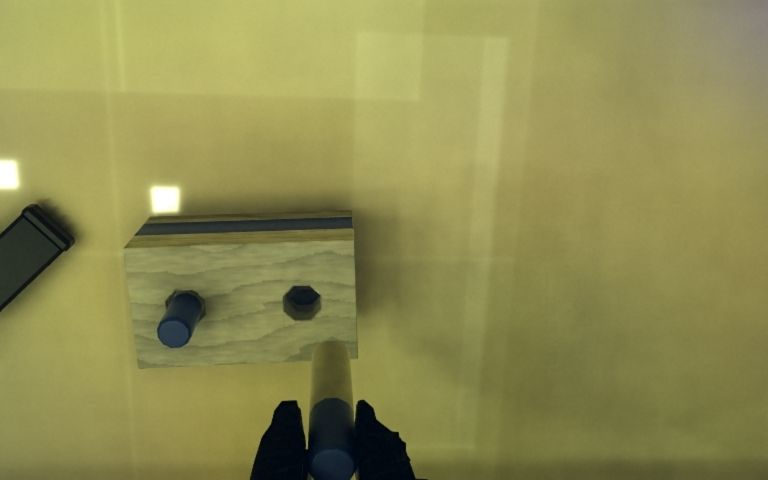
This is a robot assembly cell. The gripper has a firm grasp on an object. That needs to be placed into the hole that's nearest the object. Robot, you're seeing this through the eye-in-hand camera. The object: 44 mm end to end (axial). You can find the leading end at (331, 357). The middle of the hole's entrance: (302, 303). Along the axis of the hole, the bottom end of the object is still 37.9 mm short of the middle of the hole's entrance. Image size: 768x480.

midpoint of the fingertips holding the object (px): (331, 423)
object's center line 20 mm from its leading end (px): (331, 400)
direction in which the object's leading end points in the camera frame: [-0.07, -0.29, 0.95]
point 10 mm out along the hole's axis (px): (300, 317)
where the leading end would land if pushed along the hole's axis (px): (331, 296)
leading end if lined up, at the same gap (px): (296, 366)
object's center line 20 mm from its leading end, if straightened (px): (330, 401)
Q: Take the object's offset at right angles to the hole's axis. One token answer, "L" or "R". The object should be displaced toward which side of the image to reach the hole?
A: L
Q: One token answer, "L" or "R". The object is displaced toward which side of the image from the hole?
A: R
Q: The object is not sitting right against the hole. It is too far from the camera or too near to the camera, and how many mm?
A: Too near to the camera, by 2.6 mm.
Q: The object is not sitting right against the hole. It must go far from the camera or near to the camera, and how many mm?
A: Far from the camera, by 2.6 mm.
